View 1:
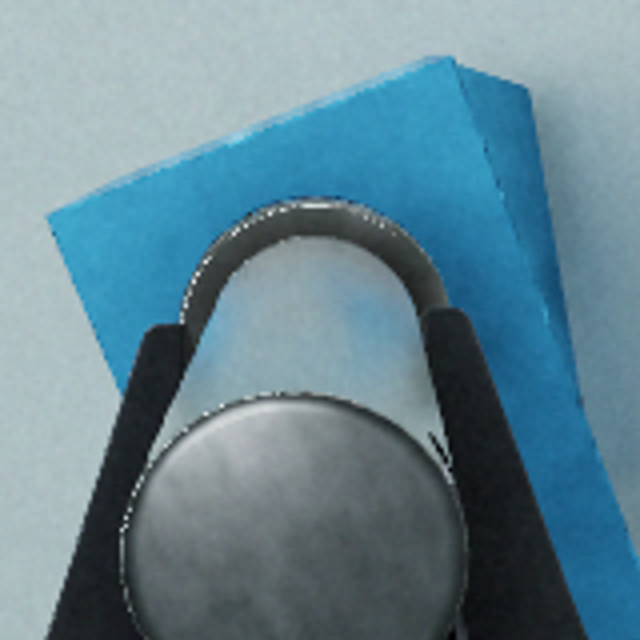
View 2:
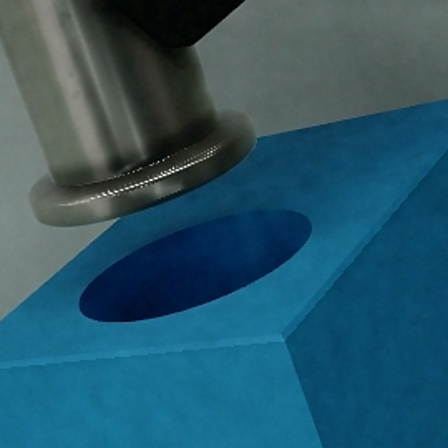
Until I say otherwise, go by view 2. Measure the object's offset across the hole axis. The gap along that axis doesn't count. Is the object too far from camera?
No
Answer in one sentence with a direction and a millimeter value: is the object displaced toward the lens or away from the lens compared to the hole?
It is displaced 0.8 mm toward the lens.
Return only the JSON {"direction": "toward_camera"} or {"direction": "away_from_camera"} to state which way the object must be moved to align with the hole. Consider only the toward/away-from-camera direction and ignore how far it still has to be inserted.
{"direction": "away_from_camera"}
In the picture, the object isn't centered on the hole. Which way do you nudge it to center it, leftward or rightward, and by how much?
Rightward, 1.7 mm
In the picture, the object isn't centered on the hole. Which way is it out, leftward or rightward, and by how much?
Leftward, 1.7 mm
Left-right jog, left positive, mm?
-1.7 mm
